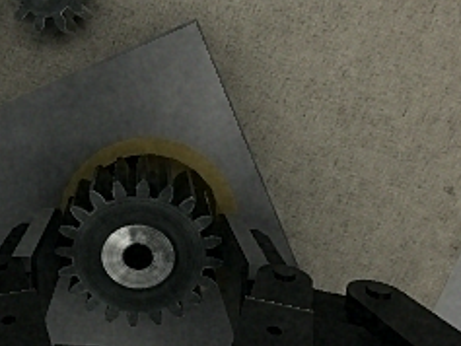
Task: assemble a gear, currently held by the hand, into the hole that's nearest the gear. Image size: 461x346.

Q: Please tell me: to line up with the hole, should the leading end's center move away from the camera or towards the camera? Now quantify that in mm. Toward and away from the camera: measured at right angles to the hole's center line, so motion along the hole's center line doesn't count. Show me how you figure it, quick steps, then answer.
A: Leading end at [138, 223], hole at [147, 225]
Gap along the axis ≈ 4.5 mm
Pushed straight in, it lands at [138, 219]
Its miss has a component of 6.2 px towards the camera
Scale that way ≈ 2.74 px/mm
Offset = 6.2 / 2.74 = 2.3 mm
Answer: Away, 2.3 mm

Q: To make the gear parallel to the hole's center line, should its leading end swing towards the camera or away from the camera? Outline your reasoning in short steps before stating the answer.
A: Leading end at [138, 223]
20 mm back along its center line: [138, 257]
If it were straight, that would be at [137, 248]
The difference has a component of 9.0 px away from the camera
At about 3.18 px/mm, that's 9.0 / 3.18 = 2.8 mm
Its rear end leans asin(2.8 / 20) = 8° that way, so its leading end points towards the camera
Answer: Away

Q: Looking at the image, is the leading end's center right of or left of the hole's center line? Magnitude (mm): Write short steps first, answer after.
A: Leading end at [138, 223], hole at [147, 225]
Gap along the axis ≈ 4.5 mm
Pushed straight in, it lands at [138, 219]
Its miss has a component of 8.9 px left
Scale that way ≈ 2.88 px/mm
Offset = 8.9 / 2.88 = 3.1 mm
Answer: Left, 3.1 mm
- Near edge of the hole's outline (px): [148, 153]
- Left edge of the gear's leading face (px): [64, 222]
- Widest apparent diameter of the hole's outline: 146 px
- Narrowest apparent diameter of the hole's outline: 138 px
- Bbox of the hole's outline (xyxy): [75, 154, 221, 293]
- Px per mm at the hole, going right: 2.9
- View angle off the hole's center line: 21°
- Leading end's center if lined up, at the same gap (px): [147, 230]
